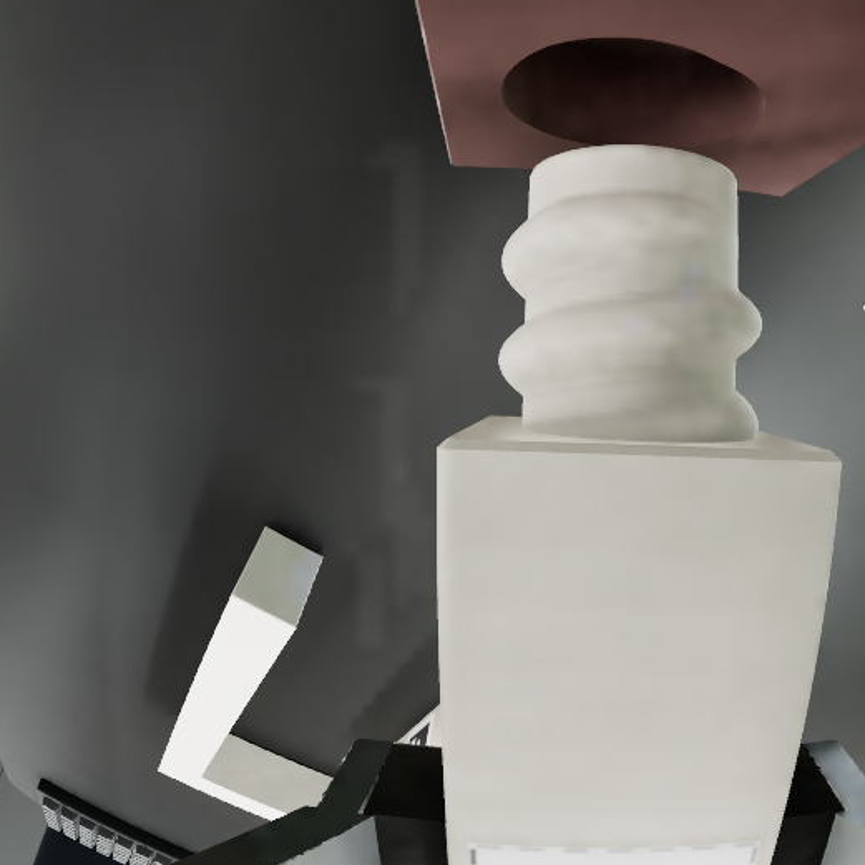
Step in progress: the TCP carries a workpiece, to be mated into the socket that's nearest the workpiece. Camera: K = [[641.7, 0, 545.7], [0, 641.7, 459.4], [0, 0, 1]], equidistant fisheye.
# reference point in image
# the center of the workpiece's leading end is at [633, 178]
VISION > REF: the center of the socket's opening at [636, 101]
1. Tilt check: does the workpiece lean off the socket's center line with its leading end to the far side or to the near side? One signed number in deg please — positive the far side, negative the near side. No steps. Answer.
-1
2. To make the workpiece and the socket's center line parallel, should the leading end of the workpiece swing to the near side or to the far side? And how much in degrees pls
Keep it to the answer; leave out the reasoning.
far side, 1°
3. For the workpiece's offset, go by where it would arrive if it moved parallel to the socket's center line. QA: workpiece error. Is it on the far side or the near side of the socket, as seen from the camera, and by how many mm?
Far side, 2.7 mm
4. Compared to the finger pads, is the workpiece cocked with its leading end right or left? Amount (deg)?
right, 1°
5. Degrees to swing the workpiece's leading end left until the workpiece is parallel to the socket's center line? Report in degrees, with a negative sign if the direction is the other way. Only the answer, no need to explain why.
-1
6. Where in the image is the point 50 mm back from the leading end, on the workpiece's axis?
[614, 667]
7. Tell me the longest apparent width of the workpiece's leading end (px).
207 px
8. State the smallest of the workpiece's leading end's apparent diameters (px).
63 px
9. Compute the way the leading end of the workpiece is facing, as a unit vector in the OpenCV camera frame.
[0.03, -0.99, -0.13]
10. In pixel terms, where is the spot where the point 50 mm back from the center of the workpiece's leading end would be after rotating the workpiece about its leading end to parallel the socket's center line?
[608, 670]
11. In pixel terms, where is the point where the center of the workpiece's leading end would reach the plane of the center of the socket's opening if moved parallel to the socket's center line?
[634, 112]
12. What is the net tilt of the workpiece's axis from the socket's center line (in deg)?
1°
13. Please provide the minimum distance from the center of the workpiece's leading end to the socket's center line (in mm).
2.8 mm
